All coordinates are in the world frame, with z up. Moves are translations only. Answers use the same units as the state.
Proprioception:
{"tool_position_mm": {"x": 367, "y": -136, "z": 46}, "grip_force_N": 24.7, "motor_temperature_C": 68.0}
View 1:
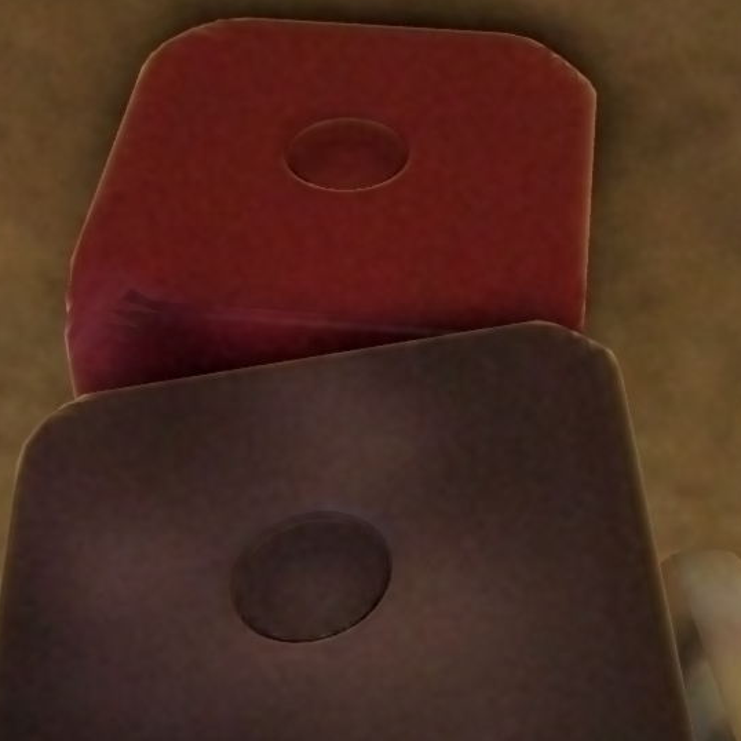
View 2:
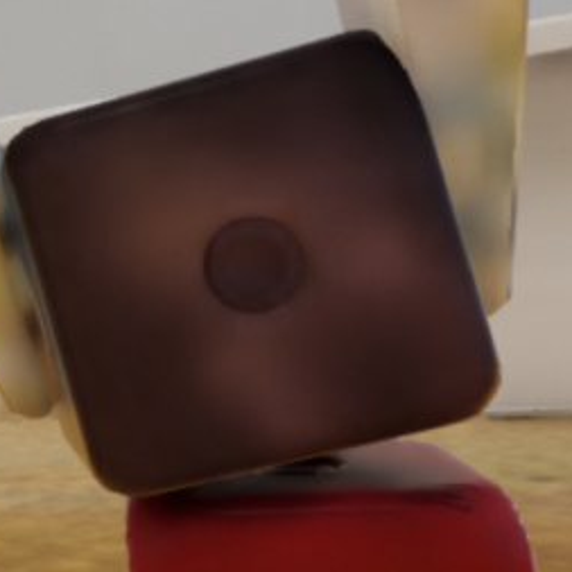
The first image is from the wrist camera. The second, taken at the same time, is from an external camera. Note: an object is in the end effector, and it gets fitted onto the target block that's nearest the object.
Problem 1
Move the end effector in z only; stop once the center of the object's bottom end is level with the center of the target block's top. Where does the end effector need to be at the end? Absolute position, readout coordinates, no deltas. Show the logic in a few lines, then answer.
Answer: Now at {"x": 367, "y": -136, "z": 46}
Move by {"x": 0, "y": 0, "z": -3}
x: 367 + 0 = 367
y: -136 + 0 = -136
z: 46 - 3 = 43
=> {"x": 367, "y": -136, "z": 43}
